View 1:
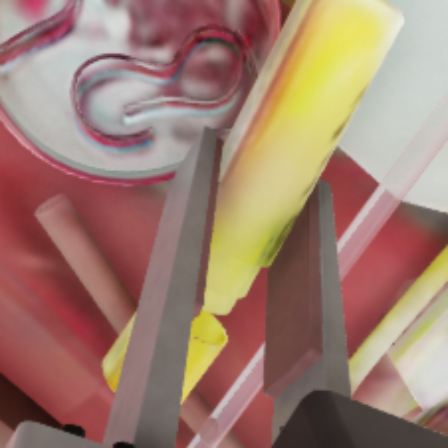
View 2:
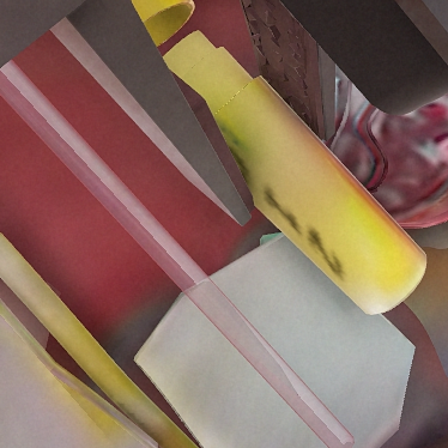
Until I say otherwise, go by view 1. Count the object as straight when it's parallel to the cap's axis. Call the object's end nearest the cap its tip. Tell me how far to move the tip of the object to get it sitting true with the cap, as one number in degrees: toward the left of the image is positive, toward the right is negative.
7°
